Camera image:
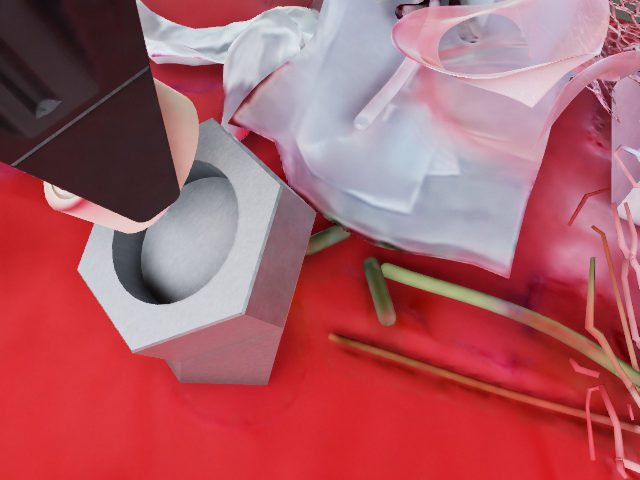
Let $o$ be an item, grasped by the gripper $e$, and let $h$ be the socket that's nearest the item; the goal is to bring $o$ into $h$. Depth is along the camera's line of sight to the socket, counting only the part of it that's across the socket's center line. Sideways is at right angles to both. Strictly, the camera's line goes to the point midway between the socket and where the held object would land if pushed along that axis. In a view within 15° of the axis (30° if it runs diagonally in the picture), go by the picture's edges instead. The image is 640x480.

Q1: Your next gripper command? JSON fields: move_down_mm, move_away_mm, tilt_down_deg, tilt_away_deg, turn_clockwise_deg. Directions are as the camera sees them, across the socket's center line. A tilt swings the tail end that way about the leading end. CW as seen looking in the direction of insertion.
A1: {"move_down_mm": 11.6, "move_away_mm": -10.7, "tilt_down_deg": -7, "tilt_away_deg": -13, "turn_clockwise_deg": 0}
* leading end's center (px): (152, 163)
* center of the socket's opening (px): (172, 229)
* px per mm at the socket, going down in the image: 4.1
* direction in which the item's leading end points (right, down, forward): [0.61, 0.27, 0.75]
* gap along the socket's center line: 6.5 mm
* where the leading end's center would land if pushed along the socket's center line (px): (168, 173)
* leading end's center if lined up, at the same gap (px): (155, 221)
